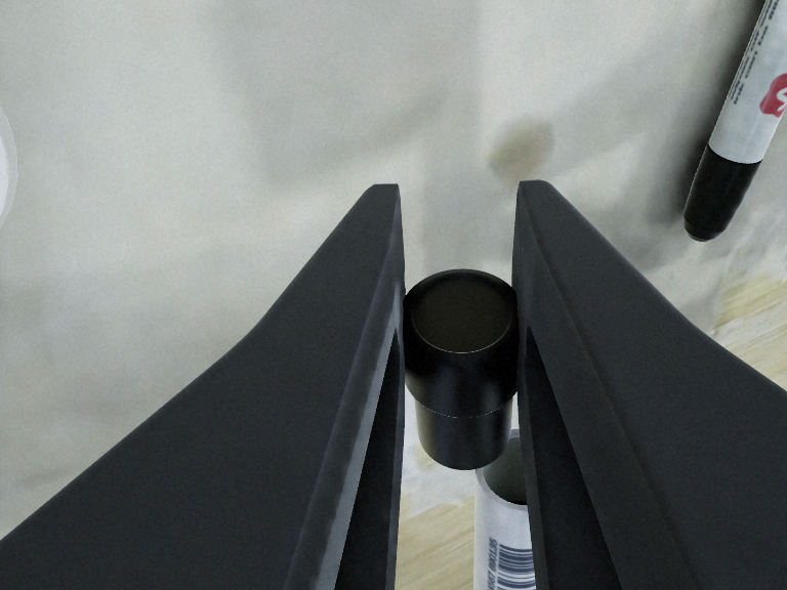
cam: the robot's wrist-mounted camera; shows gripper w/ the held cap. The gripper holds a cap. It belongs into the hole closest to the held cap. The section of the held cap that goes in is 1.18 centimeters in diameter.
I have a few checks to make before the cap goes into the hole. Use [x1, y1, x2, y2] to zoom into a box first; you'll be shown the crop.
[180, 170, 600, 590]
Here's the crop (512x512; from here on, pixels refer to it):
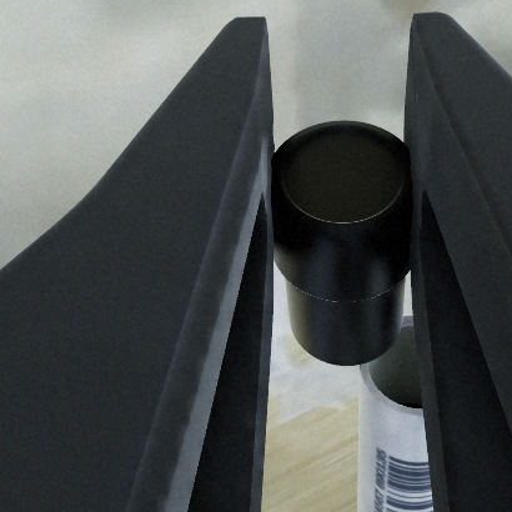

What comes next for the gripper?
Swing the cap's back end 4.4 degrees to the far side, pivoting on its leading end. Shift the cap 8.3 mm right and 6.1 mm to the far side. Then guide it straight in.

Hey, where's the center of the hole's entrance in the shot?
(418,362)

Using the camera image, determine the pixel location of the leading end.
(345,318)

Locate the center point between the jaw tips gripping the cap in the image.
(338,71)

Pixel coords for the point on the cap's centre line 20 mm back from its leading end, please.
(343,201)

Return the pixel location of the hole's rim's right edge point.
(469,366)

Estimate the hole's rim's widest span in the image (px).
102 px

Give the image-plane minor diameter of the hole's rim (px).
85 px

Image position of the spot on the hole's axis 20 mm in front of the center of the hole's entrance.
(428,258)

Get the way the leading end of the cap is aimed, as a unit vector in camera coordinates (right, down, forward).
[0.08, 0.65, 0.76]

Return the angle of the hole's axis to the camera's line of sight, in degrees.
32.8 degrees

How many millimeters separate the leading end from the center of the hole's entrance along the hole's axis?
16.9 mm

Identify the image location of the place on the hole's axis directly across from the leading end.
(426,276)

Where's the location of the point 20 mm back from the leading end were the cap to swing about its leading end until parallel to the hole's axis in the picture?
(345,188)

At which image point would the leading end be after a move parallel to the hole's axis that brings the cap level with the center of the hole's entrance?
(346,402)
